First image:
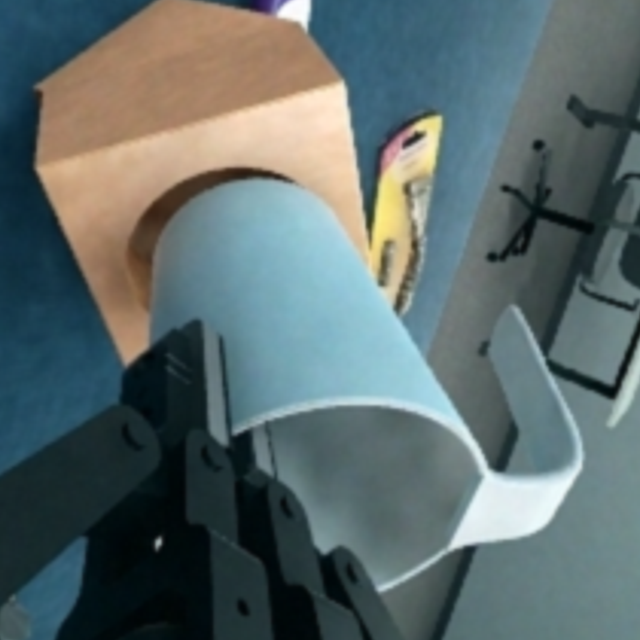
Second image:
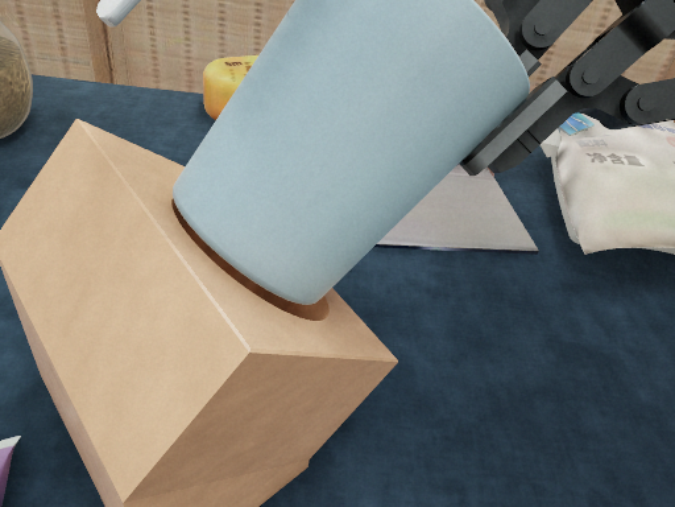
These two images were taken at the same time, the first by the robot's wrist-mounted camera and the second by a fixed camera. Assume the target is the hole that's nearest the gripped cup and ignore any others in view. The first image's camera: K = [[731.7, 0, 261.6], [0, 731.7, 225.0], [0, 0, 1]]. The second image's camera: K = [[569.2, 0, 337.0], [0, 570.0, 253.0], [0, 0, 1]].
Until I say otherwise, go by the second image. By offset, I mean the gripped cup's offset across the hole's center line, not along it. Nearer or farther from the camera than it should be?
nearer
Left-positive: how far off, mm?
4 mm
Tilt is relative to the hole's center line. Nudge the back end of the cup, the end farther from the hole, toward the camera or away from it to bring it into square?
Toward the camera
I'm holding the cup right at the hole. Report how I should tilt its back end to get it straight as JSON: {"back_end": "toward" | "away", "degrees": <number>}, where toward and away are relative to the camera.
{"back_end": "toward", "degrees": 2}
